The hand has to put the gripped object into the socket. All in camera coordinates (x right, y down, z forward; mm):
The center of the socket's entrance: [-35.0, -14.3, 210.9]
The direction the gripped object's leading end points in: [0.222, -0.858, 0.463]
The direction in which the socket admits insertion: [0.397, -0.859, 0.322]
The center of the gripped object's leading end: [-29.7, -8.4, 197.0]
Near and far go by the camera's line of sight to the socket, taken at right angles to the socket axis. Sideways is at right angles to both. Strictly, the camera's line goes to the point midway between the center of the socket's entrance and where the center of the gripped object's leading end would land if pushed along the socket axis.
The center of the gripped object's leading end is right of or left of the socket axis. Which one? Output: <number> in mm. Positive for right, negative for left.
5.0
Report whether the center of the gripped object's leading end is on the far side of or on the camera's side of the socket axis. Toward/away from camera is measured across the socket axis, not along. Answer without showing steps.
camera's side
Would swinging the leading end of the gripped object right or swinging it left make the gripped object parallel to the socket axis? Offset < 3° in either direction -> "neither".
right
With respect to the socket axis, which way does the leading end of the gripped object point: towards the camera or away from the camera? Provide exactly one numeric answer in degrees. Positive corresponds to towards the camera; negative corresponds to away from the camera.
-11
